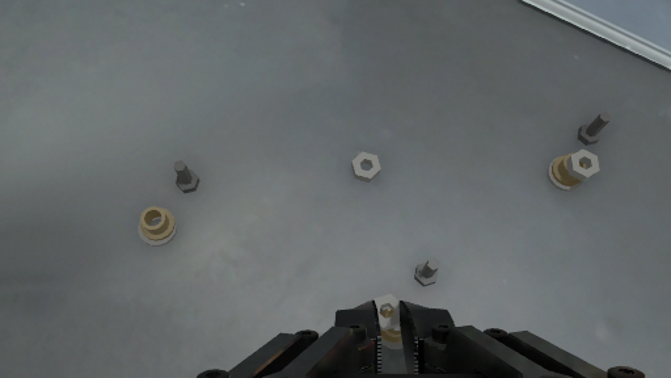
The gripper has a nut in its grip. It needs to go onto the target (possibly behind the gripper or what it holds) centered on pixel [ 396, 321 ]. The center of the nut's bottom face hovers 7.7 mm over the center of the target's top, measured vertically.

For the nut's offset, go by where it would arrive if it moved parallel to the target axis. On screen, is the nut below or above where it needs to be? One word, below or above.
above
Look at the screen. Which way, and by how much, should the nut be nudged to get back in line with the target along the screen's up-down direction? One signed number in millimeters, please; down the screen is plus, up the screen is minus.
+1.5 mm
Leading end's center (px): (386, 313)
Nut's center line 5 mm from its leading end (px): (387, 310)
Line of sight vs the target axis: 11.7°
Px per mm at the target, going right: 2.6
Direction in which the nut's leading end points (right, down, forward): [0.03, 0.42, 0.91]
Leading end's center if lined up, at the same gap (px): (399, 318)
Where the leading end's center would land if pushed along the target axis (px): (384, 317)
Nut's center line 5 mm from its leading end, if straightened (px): (388, 311)
